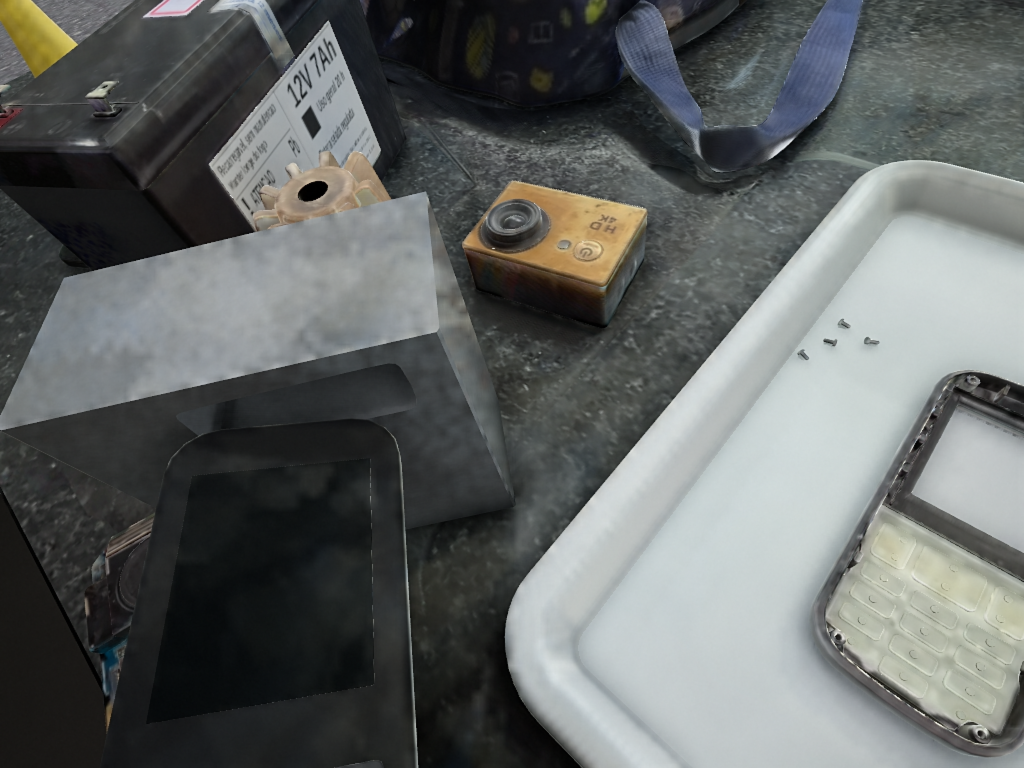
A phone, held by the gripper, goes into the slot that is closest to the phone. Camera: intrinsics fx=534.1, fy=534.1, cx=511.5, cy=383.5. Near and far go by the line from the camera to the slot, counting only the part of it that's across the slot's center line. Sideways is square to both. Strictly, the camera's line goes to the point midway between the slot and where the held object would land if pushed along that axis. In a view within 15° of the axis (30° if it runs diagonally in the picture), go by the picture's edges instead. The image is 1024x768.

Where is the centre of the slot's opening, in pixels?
[301, 408]
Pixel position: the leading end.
[295, 437]
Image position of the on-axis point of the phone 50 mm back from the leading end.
[275, 705]
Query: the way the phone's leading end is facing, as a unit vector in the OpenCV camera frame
[-0.17, -0.81, 0.56]
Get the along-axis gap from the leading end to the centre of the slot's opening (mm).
2.7 mm
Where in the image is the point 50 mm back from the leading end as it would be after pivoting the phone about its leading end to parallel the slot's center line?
[270, 706]
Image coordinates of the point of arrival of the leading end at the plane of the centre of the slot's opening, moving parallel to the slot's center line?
[296, 426]
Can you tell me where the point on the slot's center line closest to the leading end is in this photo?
[300, 419]
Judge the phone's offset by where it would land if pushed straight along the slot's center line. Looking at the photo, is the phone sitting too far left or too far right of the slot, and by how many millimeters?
Too far left, 0.7 mm
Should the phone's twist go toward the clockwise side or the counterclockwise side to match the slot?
counterclockwise
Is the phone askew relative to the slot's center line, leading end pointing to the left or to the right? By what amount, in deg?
left, 0.8 deg
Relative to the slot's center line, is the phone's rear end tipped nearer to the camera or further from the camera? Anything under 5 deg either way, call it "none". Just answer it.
none
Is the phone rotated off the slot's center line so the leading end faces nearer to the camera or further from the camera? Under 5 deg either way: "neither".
neither
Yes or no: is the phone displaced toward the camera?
No
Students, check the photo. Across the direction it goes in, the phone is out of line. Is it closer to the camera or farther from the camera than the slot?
Farther
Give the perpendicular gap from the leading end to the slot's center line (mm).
7.1 mm
